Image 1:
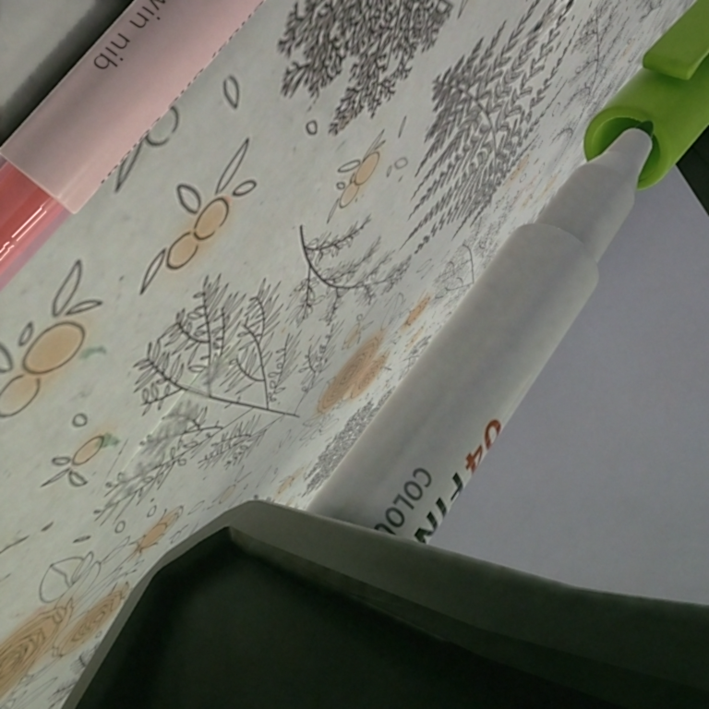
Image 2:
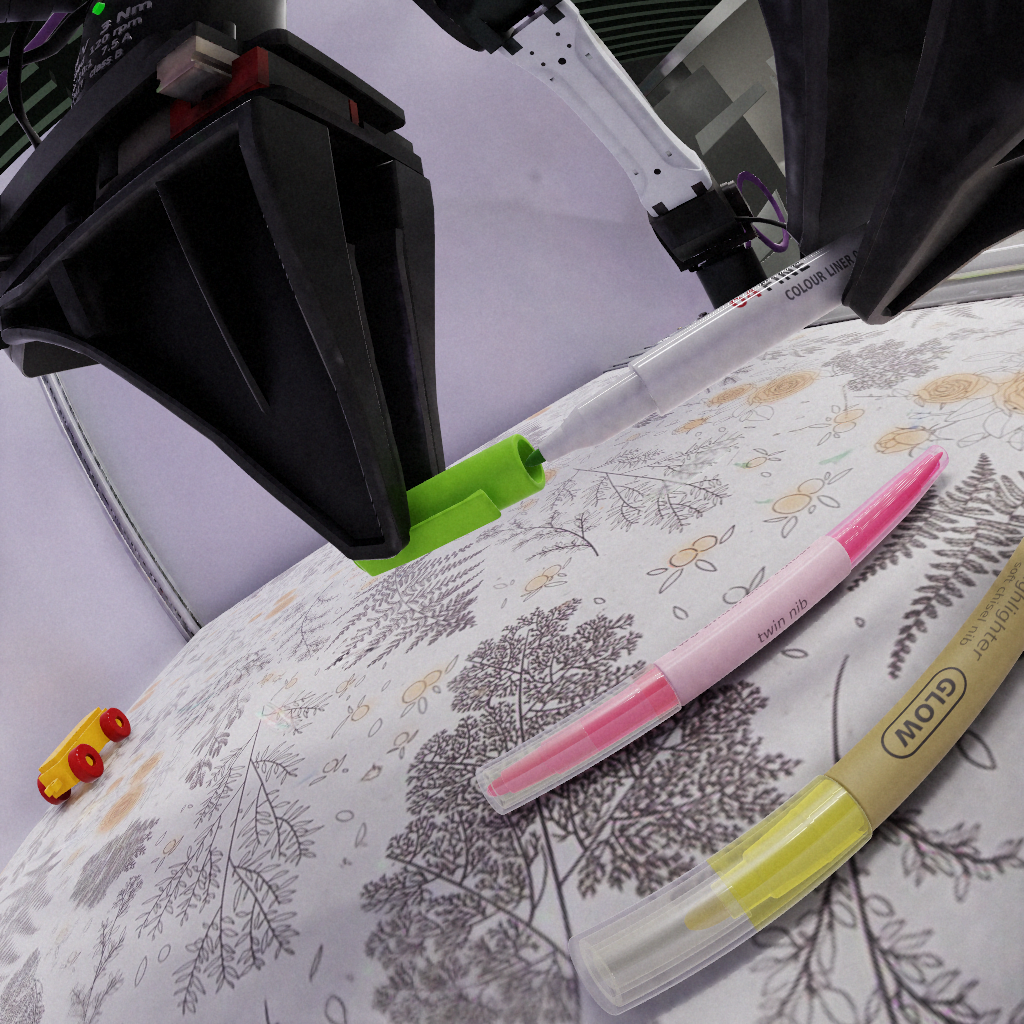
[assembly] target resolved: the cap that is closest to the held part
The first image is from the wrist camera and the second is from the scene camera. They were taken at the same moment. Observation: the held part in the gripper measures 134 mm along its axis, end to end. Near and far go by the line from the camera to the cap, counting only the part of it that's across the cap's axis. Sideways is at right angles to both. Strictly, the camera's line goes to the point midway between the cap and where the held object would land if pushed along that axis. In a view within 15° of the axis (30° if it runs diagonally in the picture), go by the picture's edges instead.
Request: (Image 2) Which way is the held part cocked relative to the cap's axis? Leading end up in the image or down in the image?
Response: Down
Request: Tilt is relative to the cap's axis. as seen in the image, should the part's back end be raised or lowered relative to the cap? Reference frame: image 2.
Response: it should be lowered.
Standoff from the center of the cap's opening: 0.6 mm
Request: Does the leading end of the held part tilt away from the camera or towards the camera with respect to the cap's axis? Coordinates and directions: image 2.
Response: Towards
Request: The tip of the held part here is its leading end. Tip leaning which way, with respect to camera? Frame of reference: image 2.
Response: Toward the camera.
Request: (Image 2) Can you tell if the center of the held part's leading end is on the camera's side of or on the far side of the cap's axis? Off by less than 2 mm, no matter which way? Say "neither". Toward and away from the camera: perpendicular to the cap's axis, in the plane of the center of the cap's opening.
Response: Camera's side
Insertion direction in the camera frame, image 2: [-0.84, 0.39, 0.38]
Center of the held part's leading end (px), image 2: (525, 465)
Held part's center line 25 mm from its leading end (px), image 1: (546, 269)
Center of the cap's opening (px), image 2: (530, 461)
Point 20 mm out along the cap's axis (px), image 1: (546, 235)
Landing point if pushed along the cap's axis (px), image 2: (522, 467)
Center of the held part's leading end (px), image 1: (650, 122)
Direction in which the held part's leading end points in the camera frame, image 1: [0.57, -0.72, 0.38]
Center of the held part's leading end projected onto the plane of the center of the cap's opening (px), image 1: (652, 119)
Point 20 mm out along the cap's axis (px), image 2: (630, 411)
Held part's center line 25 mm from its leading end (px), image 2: (651, 385)
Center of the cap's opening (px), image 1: (625, 150)
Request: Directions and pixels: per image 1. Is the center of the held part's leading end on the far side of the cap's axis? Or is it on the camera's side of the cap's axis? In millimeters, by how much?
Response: 5.3 mm to the camera's side
